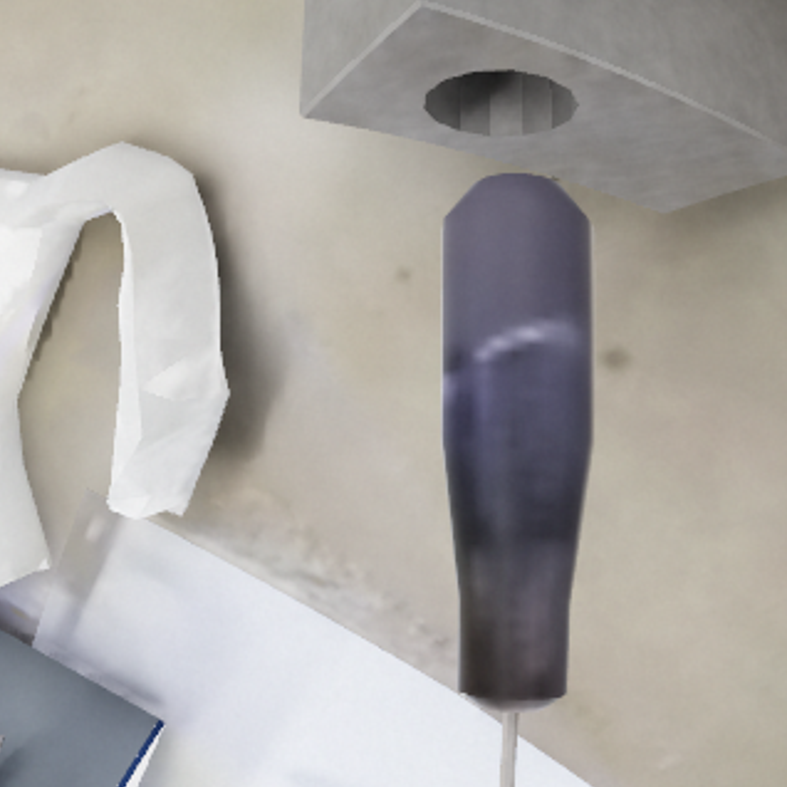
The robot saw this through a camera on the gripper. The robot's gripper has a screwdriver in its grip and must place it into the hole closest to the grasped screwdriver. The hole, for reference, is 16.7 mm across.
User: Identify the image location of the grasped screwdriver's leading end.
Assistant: [517, 189]
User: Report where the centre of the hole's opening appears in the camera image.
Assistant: [500, 105]
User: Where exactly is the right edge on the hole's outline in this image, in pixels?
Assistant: [578, 107]
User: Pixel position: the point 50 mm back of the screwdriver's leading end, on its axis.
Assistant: [512, 636]
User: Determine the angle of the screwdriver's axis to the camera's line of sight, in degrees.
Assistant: 68 deg
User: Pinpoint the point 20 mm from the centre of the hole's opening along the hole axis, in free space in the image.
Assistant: [501, 261]
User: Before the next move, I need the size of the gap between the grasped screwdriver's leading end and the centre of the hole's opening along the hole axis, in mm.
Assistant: 11.1 mm
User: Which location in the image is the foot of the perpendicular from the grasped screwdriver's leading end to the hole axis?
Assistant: [501, 189]
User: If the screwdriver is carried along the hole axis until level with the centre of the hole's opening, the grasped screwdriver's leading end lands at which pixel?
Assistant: [516, 104]
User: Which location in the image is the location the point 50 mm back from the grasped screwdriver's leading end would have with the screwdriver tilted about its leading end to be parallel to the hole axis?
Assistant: [514, 637]
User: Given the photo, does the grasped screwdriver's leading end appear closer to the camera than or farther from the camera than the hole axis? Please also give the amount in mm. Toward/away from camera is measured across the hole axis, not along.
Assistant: Closer, 0.2 mm
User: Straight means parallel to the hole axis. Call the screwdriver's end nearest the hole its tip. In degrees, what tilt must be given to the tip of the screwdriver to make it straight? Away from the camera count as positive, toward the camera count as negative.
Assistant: +2°
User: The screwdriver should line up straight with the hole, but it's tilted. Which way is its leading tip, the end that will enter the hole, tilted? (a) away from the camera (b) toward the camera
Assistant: b
